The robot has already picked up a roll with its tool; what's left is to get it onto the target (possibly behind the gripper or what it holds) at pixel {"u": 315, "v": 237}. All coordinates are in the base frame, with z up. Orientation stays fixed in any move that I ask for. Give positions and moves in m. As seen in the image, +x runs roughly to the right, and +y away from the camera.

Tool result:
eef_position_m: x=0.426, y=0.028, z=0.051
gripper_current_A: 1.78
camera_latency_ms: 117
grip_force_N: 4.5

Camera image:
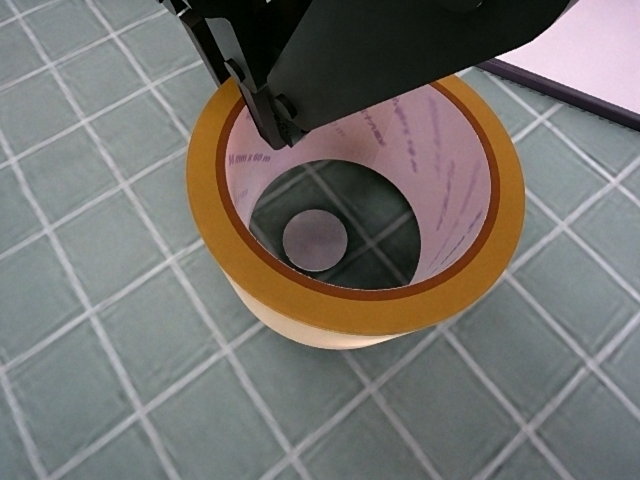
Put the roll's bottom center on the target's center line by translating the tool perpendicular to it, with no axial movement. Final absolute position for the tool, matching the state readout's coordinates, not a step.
x=0.417, y=0.028, z=0.051
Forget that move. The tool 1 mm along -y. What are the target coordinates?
x=0.426, y=0.027, z=0.051
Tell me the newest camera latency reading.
117 ms
